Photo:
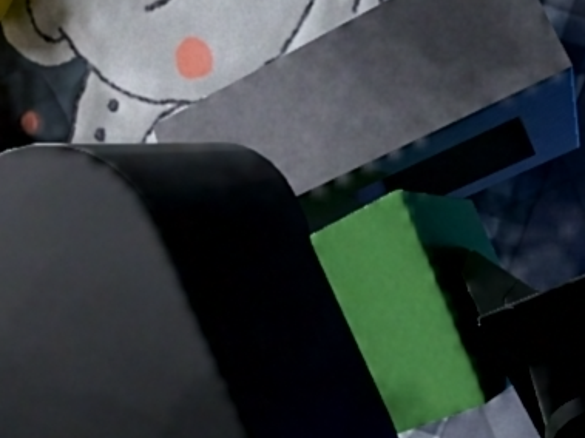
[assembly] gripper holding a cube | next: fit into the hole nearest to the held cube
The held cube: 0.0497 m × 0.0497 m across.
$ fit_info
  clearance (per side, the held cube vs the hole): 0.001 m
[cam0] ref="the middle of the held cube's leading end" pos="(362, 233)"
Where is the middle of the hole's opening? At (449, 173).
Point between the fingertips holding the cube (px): (385, 308)
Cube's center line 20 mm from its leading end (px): (389, 301)
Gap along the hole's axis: 11.3 mm
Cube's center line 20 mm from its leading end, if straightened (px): (388, 301)
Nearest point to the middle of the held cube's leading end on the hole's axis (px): (463, 206)
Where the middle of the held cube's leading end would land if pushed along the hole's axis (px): (349, 196)
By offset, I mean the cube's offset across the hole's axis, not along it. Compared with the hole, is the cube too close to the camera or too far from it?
Too close
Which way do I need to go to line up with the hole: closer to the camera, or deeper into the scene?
Deeper into the scene.
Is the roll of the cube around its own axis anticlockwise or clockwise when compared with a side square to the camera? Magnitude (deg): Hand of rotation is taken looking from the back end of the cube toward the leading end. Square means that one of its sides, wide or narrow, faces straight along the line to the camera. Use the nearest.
Anticlockwise, 27 degrees
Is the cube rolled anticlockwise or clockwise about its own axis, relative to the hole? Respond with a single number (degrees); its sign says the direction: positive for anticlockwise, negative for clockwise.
11
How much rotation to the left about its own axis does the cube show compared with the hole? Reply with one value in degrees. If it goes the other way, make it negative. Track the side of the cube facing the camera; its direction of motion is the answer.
11
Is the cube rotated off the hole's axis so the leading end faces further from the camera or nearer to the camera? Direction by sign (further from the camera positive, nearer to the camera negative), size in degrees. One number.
0
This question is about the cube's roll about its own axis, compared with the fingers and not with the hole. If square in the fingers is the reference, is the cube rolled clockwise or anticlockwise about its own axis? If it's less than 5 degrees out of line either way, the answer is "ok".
Anticlockwise
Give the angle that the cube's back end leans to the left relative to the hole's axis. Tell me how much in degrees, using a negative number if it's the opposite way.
-1
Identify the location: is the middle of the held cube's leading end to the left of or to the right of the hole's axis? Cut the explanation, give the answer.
Left
